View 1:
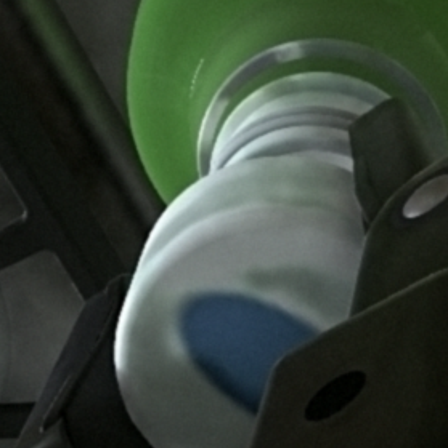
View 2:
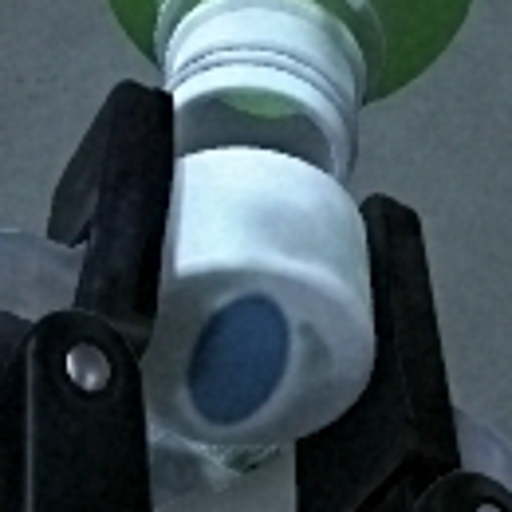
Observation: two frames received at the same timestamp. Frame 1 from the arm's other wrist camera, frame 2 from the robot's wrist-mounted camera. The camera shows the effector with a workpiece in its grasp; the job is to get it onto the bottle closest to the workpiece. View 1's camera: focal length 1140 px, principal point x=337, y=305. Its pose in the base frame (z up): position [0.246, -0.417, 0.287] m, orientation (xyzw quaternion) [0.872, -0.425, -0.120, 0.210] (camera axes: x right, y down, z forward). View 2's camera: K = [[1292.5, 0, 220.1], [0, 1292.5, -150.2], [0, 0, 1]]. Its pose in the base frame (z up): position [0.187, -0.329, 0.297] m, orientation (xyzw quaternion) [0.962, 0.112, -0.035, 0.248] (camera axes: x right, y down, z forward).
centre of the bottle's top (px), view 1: x=312, y=241
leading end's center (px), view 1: x=284, y=297
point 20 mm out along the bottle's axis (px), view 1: x=302, y=325
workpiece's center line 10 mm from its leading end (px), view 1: x=281, y=337
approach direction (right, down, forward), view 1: [0.03, -0.47, 0.88]
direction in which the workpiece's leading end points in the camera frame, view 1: [-0.01, -0.39, 0.92]
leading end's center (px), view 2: x=239, y=244
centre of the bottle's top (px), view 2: x=250, y=163
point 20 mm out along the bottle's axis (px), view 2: x=233, y=280
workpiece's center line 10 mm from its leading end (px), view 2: x=238, y=310
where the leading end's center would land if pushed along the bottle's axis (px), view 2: x=253, y=149
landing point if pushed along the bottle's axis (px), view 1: x=294, y=230
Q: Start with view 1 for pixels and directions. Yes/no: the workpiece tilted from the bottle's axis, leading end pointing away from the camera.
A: yes
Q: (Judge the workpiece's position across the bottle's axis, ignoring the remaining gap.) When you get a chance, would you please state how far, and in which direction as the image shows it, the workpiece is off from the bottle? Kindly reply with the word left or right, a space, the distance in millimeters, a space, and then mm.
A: left 2.2 mm
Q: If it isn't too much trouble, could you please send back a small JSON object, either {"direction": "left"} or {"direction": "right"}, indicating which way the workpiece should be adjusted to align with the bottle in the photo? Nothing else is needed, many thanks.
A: {"direction": "right"}
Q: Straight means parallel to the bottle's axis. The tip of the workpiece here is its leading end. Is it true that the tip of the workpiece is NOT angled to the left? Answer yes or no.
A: no
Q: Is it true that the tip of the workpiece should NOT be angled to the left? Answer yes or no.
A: yes
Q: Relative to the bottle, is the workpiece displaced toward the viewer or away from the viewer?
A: Toward the viewer
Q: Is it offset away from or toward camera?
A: Toward
